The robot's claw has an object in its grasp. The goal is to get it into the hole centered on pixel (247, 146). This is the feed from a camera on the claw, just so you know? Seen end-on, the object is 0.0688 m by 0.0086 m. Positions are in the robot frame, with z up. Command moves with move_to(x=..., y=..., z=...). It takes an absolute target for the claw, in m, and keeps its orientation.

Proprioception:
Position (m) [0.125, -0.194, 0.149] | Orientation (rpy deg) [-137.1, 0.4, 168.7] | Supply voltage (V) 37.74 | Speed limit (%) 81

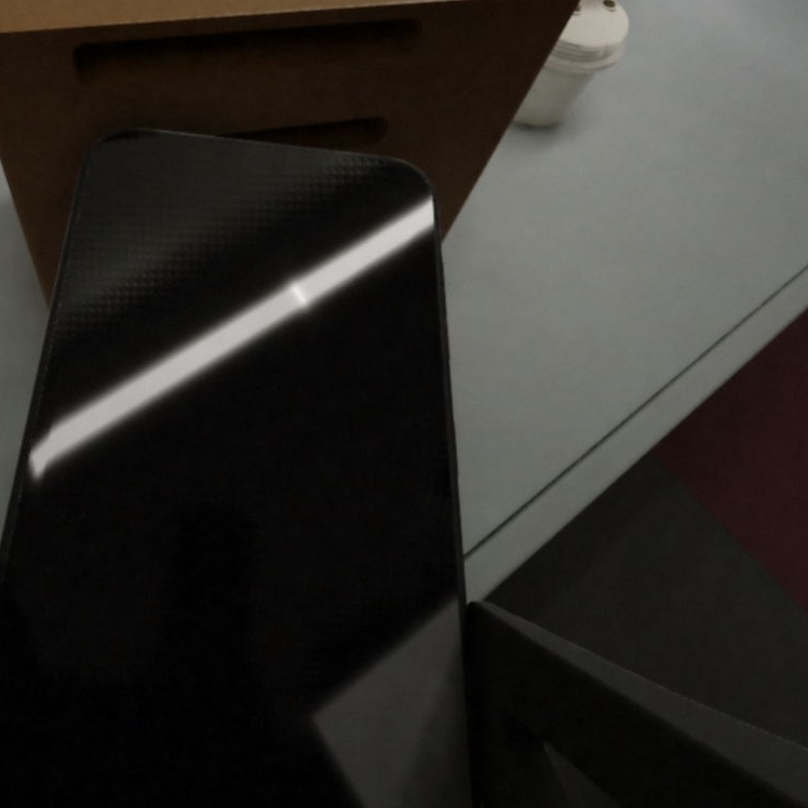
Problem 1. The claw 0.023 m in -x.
move_to(x=0.102, y=-0.194, z=0.149)
